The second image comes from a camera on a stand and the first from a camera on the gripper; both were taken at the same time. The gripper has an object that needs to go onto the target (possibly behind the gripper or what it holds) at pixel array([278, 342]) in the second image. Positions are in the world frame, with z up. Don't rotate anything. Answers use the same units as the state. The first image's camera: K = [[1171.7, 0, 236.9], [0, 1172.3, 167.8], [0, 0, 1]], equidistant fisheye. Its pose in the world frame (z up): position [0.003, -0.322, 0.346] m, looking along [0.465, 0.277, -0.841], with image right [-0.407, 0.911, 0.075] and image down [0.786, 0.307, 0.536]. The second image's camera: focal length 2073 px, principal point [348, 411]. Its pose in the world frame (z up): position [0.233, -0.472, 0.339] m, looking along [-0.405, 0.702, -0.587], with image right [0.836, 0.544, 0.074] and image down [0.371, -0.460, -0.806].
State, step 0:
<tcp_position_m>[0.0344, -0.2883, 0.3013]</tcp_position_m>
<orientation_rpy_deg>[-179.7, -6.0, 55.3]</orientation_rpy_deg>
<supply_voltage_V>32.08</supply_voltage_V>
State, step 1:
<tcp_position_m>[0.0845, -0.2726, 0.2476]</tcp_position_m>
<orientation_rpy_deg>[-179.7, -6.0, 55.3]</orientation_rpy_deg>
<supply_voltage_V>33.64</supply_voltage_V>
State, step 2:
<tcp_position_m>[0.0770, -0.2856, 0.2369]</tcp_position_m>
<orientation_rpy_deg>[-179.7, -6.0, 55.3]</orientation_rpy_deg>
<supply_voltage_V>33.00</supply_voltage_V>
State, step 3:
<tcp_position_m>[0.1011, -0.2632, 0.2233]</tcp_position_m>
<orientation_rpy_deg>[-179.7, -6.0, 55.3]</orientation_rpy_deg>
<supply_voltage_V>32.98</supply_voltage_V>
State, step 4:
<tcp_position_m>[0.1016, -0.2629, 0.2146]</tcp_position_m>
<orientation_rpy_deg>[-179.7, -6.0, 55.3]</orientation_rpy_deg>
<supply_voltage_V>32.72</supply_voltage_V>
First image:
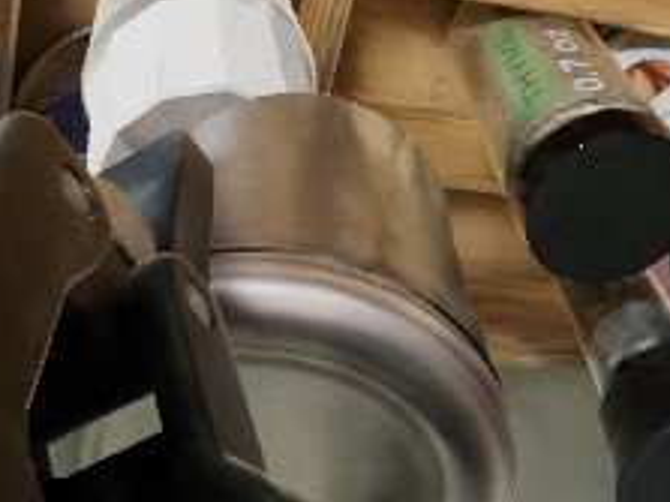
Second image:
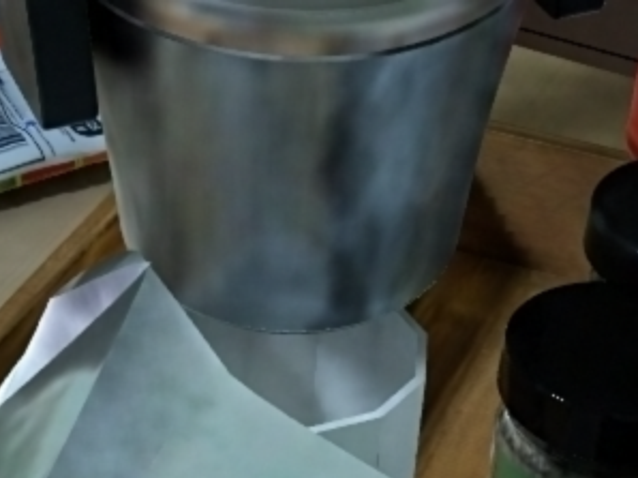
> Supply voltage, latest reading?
32.72 V
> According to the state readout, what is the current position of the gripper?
[0.1016, -0.2629, 0.2146]
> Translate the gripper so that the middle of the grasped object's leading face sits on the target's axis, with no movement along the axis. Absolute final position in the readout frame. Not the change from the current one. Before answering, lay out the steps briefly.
Now at [0.1016, -0.2629, 0.2146]
Move by [0.0076, -0.0130, 0.0000]
x: 0.1016 + 0.0076 = 0.1092
y: -0.2629 - 0.0130 = -0.2759
z: 0.2146 + 0.0000 = 0.2146
=> [0.1092, -0.2759, 0.2146]
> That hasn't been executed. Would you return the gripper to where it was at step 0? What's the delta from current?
[-0.0672, -0.0254, 0.0867]
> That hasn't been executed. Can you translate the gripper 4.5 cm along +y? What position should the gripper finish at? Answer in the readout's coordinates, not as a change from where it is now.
[0.1016, -0.2179, 0.2146]
